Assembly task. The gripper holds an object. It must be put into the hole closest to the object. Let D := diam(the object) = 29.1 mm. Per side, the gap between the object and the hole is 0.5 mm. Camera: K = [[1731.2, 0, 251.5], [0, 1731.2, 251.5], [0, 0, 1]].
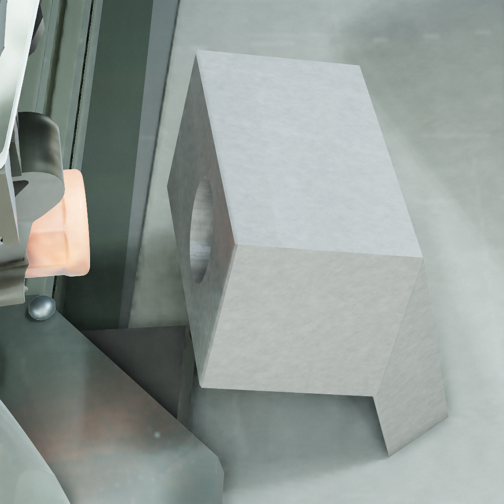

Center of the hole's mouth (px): (201, 230)
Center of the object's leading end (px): (85, 221)
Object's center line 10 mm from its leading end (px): (48, 224)
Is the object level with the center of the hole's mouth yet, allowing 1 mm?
No
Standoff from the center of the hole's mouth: 32 mm
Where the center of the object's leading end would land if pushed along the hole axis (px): (201, 230)
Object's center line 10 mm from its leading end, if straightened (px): (48, 219)
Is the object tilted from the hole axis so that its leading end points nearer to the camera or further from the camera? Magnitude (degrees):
4.8° nearer
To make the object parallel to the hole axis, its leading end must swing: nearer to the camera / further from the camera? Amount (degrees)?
4.8° further
